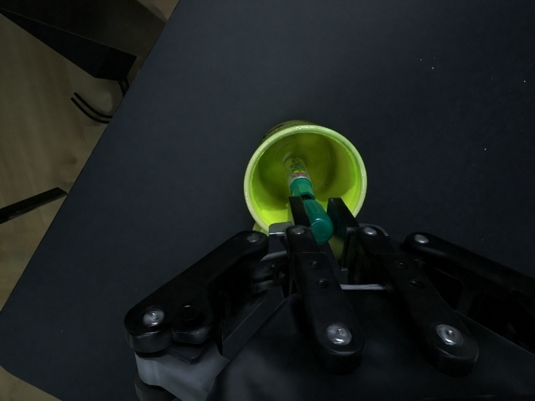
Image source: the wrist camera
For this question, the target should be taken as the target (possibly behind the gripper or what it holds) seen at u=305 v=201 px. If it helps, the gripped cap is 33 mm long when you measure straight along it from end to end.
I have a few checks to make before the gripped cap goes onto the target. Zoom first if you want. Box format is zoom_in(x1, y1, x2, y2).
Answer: zoom_in(270, 160, 370, 260)
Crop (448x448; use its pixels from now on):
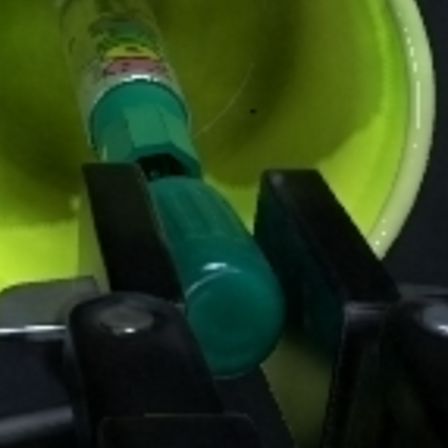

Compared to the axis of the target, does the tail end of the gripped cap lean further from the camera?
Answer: No

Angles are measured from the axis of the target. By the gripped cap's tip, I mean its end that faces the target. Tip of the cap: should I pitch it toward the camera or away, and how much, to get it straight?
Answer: Toward, 3°

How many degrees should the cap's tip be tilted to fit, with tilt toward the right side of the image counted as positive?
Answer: 4°

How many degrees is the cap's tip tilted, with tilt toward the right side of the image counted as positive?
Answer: -4°

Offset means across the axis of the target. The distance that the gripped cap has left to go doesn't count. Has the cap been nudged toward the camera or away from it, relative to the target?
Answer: Away from it

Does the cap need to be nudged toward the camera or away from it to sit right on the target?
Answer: Toward it
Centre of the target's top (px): (157, 187)
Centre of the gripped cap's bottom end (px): (174, 241)
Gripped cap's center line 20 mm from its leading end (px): (200, 287)
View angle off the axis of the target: 18°
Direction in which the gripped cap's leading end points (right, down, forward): [-0.03, -0.22, 0.97]
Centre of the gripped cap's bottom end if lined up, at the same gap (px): (164, 209)
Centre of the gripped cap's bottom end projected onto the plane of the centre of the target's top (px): (166, 217)
